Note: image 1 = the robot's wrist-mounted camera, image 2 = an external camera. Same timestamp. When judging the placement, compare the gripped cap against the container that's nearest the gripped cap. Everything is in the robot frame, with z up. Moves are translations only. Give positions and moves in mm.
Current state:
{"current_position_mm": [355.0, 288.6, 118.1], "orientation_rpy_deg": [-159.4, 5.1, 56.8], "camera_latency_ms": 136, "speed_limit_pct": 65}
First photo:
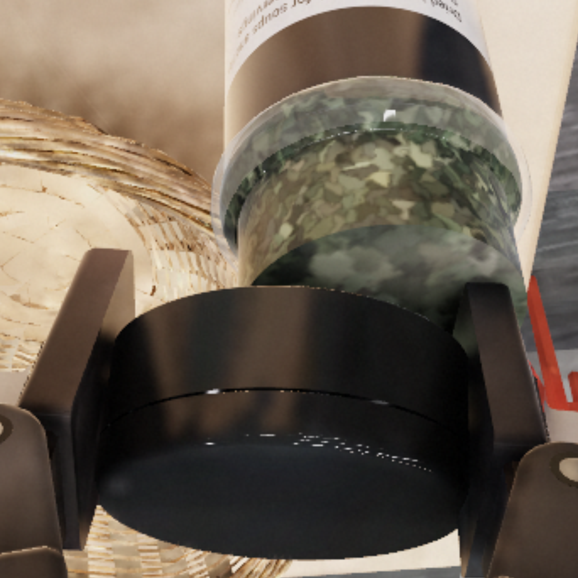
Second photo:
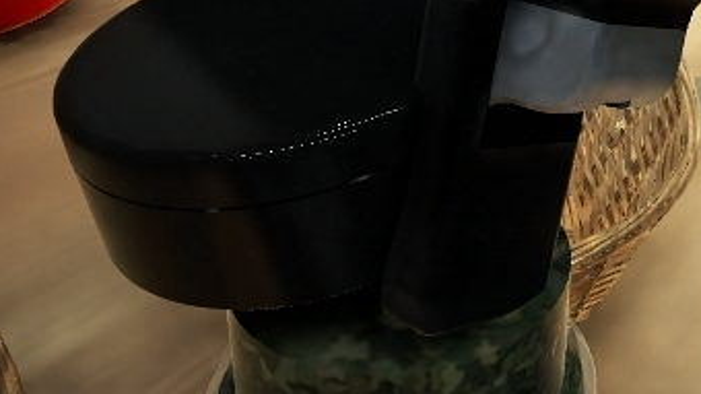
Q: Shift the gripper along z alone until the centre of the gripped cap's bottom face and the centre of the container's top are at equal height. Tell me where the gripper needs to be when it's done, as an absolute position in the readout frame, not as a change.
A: [355.0, 288.6, 110.5]

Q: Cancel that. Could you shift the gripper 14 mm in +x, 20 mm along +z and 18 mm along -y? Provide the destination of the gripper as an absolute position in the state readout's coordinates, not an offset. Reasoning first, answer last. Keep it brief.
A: Now at [355.0, 288.6, 118.1]
Move by [14.0, -18.0, 20.0]
x: 355.0 + 14.0 = 369.0
y: 288.6 - 18.0 = 270.6
z: 118.1 + 20.0 = 138.1
Answer: [369.0, 270.6, 138.1]
